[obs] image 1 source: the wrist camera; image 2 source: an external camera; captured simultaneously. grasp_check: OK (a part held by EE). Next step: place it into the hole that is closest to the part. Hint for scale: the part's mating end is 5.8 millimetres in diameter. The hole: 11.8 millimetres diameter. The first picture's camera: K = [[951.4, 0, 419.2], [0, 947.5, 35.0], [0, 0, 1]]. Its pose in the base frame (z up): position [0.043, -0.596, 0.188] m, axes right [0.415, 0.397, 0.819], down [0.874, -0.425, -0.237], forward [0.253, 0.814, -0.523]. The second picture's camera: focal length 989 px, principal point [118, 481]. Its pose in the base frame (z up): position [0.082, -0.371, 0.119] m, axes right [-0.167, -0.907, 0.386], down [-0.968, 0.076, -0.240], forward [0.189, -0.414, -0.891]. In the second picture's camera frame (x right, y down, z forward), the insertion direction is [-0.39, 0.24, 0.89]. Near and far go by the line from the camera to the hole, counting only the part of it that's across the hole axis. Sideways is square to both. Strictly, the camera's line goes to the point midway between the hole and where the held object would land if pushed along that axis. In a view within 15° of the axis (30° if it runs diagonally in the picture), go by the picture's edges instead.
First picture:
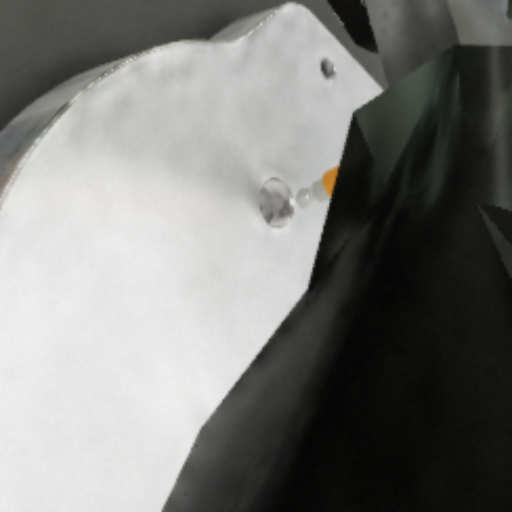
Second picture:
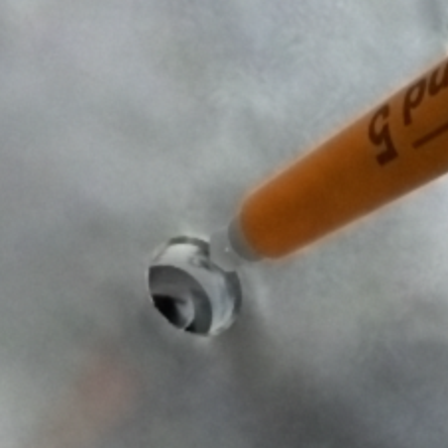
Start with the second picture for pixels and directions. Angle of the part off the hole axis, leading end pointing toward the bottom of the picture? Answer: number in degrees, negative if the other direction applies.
-6
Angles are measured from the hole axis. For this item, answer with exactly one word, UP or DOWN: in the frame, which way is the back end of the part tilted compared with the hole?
DOWN
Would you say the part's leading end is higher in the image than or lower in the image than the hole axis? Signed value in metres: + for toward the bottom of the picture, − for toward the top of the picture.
-0.0006
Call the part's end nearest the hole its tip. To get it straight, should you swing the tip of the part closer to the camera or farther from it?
closer
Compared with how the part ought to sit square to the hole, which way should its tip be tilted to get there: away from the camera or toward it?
Toward it
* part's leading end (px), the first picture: [301, 200]
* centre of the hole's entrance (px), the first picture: [276, 203]
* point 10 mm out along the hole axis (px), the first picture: [306, 197]
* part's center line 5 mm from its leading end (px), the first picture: [314, 194]
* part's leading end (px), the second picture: [224, 252]
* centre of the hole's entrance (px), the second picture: [194, 285]
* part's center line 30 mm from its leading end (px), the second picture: [377, 160]
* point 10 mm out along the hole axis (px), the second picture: [234, 249]
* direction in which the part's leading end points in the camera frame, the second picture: [-0.34, 0.05, 0.94]
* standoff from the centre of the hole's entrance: 0.0078 m
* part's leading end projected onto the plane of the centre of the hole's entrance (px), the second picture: [193, 280]
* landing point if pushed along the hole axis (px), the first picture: [278, 205]
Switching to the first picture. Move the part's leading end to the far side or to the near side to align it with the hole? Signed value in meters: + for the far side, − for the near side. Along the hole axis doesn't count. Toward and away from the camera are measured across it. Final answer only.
-0.0003
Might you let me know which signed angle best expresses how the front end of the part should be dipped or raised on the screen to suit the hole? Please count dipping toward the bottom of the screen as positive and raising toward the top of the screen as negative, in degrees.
-12°
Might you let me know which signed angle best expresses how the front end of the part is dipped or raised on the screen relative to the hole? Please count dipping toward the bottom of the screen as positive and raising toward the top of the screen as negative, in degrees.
+12°
